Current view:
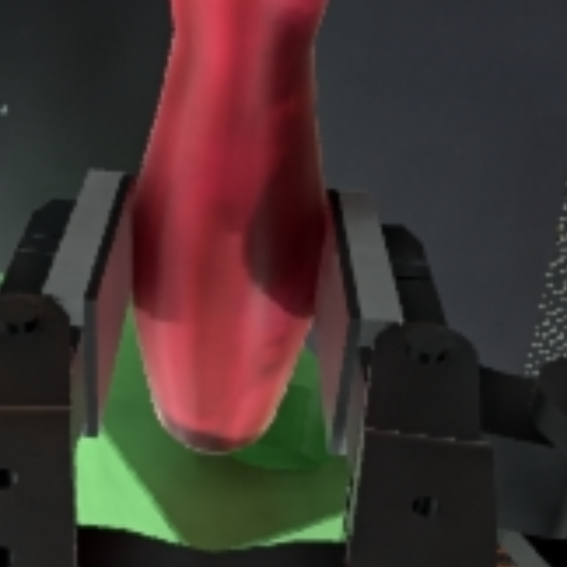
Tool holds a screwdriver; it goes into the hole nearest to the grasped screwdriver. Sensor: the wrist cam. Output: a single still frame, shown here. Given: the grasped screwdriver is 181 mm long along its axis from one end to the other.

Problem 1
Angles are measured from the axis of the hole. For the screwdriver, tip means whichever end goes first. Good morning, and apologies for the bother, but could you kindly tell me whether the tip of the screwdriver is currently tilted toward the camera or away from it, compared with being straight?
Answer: Away

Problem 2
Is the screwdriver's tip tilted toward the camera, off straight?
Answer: No.

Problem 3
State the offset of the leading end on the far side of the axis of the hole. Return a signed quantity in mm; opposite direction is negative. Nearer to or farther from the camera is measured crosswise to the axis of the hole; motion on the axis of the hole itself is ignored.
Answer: -8.5

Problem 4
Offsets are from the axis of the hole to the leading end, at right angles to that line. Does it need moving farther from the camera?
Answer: Yes.

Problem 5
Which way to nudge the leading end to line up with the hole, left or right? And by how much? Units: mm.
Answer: 11.8 mm right

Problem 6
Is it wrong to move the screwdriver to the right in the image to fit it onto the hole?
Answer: No
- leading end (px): (213, 421)
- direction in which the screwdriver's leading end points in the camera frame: [-0.11, 0.87, 0.48]
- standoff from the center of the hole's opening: 4.8 mm
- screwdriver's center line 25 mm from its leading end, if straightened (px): (226, 304)
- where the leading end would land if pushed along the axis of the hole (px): (211, 442)
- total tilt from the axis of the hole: 13.8°
